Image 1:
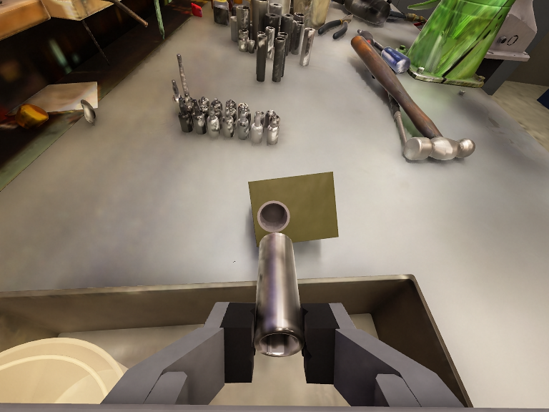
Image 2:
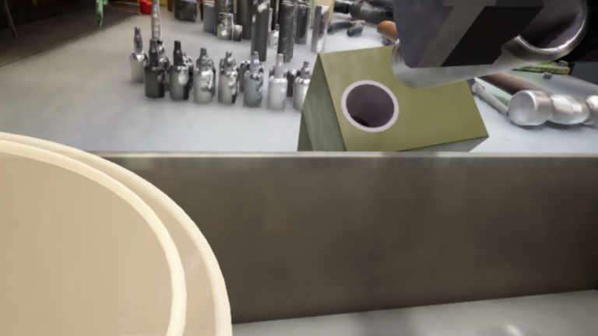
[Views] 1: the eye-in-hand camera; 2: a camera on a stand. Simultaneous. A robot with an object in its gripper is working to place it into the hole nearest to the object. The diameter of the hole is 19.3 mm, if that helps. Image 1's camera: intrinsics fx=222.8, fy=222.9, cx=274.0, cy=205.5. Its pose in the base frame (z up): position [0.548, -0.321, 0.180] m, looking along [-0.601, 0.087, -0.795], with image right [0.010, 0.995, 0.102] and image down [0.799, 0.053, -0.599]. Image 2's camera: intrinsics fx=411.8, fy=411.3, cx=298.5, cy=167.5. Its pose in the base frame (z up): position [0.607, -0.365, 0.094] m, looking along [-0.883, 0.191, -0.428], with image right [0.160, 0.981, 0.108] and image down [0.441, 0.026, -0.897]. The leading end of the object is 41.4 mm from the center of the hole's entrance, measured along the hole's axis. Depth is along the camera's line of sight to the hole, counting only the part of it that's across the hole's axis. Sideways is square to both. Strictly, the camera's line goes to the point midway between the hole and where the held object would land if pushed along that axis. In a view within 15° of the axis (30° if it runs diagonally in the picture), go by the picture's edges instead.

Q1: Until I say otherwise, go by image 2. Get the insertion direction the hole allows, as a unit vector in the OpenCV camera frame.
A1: [-0.13, 0.34, 0.93]
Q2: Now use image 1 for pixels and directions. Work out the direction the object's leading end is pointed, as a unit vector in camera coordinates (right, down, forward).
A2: [-0.01, -0.53, 0.85]
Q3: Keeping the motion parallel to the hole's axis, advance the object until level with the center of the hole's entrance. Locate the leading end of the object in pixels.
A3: (274, 227)
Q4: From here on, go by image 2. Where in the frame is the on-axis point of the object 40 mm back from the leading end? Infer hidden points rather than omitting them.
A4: (510, 23)
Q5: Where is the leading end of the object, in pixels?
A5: (418, 60)
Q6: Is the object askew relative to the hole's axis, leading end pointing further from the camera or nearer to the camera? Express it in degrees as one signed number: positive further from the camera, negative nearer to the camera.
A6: 20
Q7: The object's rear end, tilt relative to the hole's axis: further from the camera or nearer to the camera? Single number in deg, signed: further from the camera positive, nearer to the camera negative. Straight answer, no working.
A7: -20
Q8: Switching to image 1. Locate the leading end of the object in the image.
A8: (276, 244)
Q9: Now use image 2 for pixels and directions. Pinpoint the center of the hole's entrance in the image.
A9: (370, 105)
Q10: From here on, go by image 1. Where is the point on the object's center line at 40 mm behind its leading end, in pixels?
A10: (278, 317)
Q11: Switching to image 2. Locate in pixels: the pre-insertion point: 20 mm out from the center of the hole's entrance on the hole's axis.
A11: (387, 77)
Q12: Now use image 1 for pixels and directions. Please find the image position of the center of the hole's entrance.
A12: (273, 216)
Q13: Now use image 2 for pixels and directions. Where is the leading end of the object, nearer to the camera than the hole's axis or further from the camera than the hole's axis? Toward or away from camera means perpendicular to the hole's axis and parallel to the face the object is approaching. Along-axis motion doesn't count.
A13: nearer
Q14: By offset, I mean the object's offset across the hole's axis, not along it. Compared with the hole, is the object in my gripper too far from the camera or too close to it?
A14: It's too close to the camera.
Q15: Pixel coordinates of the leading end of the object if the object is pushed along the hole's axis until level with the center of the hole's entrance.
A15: (374, 123)
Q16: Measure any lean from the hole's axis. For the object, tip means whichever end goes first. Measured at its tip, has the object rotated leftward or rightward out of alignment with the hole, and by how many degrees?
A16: Leftward, 15°
